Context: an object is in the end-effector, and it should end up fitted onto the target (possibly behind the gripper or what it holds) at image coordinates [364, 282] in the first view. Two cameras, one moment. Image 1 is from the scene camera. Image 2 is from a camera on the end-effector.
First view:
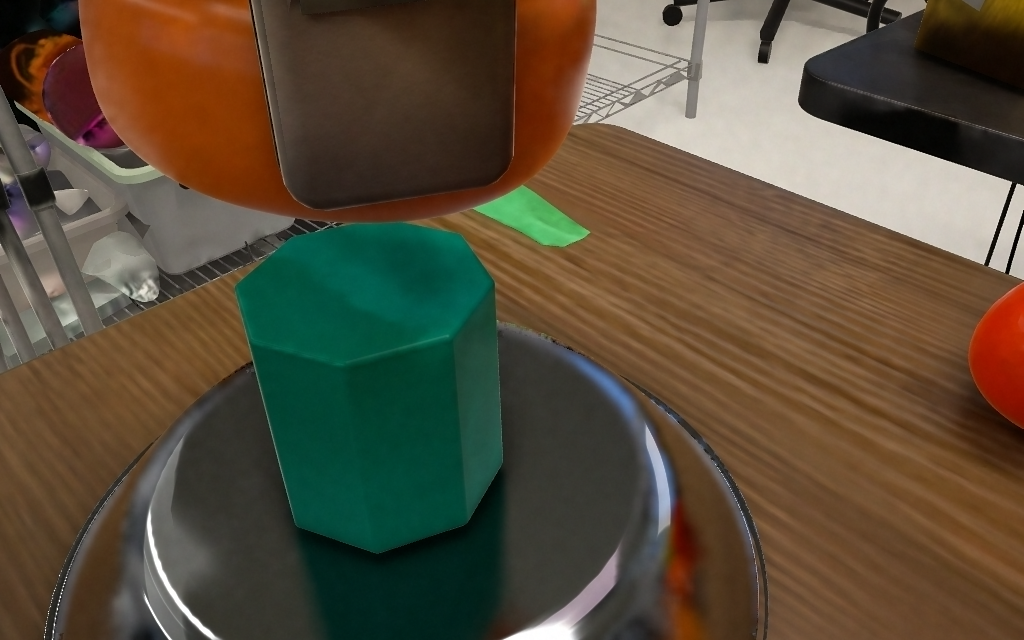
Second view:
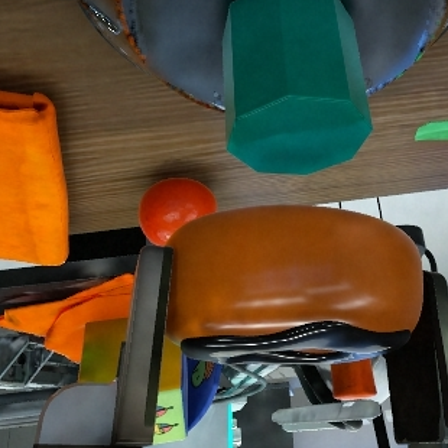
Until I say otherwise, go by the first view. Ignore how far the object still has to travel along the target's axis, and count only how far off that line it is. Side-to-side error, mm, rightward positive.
1.4 mm
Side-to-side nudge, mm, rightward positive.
-1.4 mm
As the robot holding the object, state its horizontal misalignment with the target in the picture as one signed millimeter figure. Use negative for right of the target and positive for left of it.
-1.4 mm
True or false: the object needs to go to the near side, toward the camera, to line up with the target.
False
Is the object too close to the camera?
Yes.
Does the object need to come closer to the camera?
No.
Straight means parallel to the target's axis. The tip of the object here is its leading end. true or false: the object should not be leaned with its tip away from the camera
true
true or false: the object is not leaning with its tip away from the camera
false
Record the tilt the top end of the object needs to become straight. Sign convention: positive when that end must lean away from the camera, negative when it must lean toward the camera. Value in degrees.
4°
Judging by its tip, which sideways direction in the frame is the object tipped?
Left
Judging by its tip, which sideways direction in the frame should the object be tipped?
Right
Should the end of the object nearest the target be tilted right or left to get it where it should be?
right
